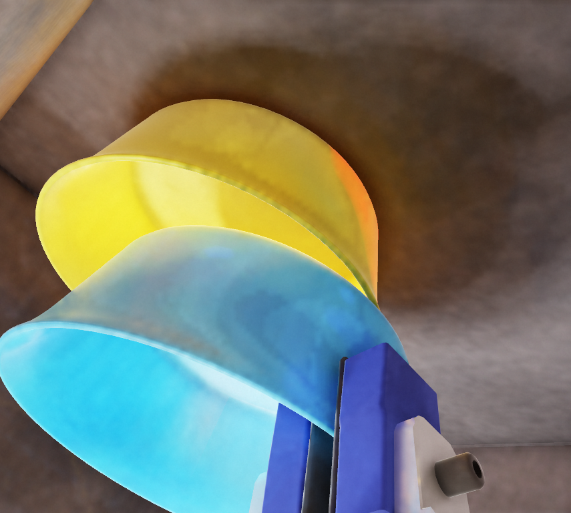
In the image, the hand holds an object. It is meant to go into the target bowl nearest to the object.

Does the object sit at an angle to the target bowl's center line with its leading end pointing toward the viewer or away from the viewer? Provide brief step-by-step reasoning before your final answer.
If it were straight, the object would be seen about 61° from end-on
It's seen about 59° from end-on
Its tail end leans 61 - 59 = 2° toward the viewer, so its leading end points away from the viewer
=> Away

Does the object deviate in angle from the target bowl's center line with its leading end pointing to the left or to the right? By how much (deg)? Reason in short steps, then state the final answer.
Leading end at (258, 332)
30 mm back along its center line: (219, 416)
If it were straight, that would be at (223, 419)
The difference has a component of 5.4 px to the left
At about 3.53 px/mm, that's 5.4 / 3.53 = 1.5 mm
Its tail end leans asin(1.5 / 30) = 3° that way, so its leading end points to the right
=> Right, 3 degrees

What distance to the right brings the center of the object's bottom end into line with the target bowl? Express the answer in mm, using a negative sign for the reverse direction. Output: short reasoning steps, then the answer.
Leading end at (258, 332), target bowl at (203, 299)
Gap along the axis ≈ 4.5 mm
Pushed straight in, it lands at (263, 321)
Its miss has a component of 63.5 px to the right
Scale that way ≈ 3.09 px/mm
Offset = 63.5 / 3.09 = 20.6 mm
=> -20.6

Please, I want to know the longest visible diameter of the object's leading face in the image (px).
298 px

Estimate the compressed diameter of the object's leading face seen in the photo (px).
158 px

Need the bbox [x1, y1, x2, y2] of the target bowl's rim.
[42, 160, 376, 390]

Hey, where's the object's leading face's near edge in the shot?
(306, 249)

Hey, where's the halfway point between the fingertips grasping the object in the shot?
(356, 391)

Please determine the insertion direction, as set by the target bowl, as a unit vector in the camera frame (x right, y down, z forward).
[0.30, -0.73, 0.61]

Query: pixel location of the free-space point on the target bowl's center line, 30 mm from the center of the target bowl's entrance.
(162, 380)

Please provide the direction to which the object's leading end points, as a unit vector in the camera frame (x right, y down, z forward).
[0.34, -0.69, 0.63]
